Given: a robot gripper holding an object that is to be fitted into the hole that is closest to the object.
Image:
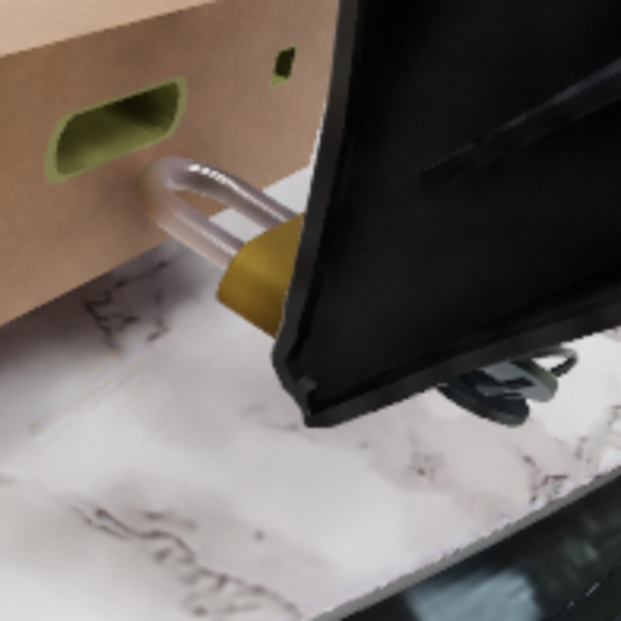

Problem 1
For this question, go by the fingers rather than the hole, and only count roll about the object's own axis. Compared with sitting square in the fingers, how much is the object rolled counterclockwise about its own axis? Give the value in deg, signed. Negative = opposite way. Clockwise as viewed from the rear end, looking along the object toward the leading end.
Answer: -9
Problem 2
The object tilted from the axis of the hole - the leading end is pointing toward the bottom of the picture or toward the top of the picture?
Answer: up
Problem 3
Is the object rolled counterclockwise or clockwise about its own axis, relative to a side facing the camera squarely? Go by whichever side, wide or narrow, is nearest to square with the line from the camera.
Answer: counterclockwise
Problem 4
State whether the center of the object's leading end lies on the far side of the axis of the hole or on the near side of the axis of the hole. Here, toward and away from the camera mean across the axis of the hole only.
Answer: far side
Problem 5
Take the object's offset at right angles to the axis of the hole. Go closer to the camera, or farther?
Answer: Closer.
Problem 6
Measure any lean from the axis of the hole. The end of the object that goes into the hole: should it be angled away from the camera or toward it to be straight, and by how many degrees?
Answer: Away from the camera, 8°
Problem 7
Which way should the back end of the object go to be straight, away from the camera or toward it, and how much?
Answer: Toward the camera, 8 degrees.
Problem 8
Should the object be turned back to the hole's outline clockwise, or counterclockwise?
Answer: counterclockwise
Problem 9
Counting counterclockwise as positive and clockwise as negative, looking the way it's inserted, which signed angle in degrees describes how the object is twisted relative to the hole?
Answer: -8°
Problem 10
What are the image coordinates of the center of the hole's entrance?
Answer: (120, 127)
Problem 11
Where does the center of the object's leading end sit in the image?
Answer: (147, 166)
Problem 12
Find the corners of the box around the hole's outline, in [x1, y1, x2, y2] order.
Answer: [55, 82, 178, 175]
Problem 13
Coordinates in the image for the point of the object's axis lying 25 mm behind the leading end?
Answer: (277, 250)
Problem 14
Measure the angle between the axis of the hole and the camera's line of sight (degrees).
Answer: 59
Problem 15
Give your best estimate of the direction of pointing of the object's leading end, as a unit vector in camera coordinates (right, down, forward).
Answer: [-0.82, -0.47, 0.33]
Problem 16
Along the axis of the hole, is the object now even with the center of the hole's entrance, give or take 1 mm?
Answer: yes
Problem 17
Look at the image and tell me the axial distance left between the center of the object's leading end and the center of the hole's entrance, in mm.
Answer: 0.2
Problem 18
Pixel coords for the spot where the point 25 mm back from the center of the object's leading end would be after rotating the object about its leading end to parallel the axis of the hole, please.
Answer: (280, 229)
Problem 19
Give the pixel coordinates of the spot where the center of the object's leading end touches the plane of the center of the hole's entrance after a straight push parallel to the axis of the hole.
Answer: (146, 165)
